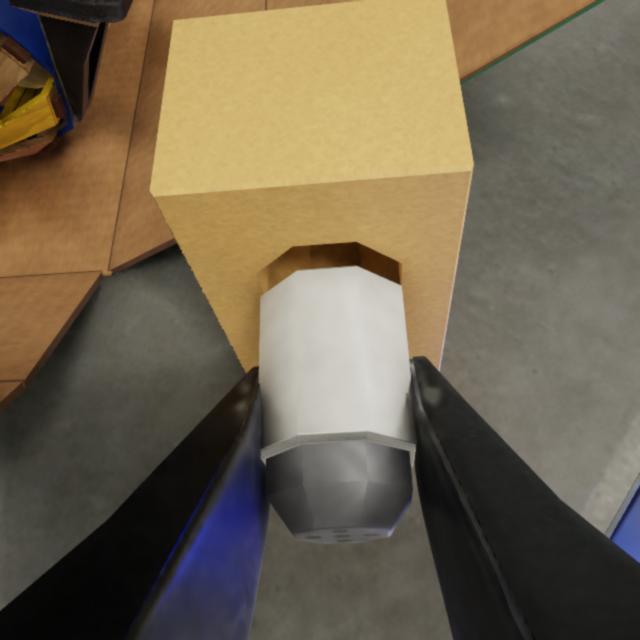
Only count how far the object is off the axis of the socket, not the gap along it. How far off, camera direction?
1.5 mm too far from the camera.
